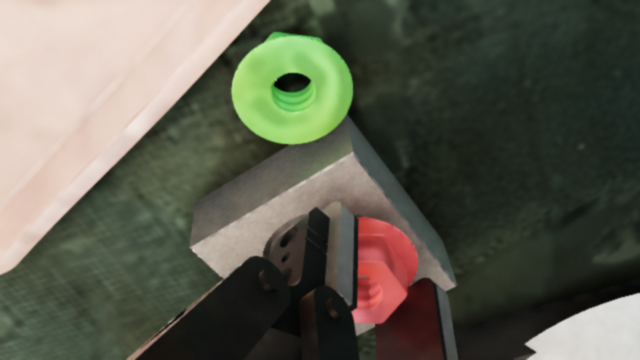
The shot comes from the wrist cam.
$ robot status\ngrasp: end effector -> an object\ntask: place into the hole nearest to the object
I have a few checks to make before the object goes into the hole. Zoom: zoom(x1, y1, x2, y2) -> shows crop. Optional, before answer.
zoom(170, 20, 510, 360)
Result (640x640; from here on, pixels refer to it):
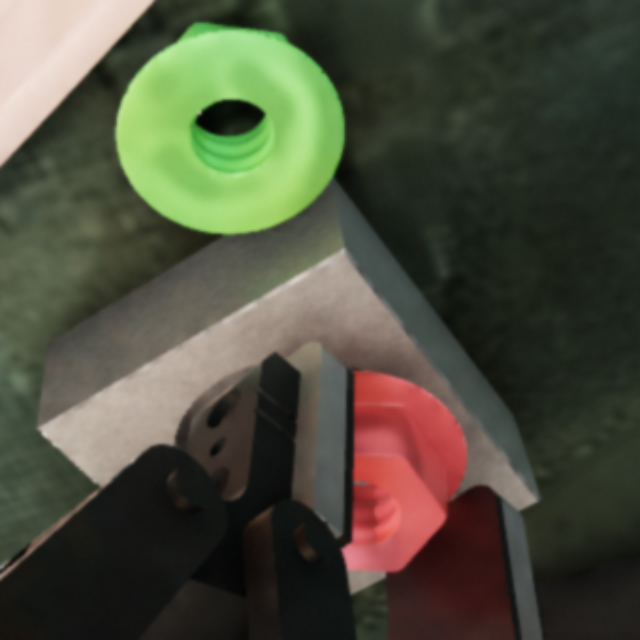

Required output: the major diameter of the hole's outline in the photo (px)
240

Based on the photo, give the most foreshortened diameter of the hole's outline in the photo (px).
177

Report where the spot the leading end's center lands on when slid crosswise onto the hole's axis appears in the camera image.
(298, 493)

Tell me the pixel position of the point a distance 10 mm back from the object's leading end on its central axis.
(355, 499)

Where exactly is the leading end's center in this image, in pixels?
(358, 453)

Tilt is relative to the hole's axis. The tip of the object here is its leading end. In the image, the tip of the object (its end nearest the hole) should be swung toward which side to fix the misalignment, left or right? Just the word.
left

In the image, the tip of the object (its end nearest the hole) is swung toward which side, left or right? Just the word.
right

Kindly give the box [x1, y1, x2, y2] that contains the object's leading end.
[251, 369, 466, 530]

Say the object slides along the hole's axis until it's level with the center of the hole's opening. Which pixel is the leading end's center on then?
(350, 413)

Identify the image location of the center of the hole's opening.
(293, 452)

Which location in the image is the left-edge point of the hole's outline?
(175, 469)

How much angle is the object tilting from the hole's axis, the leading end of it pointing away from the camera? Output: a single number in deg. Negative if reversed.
1.6

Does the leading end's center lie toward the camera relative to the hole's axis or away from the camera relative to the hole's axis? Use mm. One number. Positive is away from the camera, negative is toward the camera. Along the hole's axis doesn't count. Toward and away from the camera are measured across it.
-6.5

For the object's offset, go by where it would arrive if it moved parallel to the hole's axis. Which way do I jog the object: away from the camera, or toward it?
away
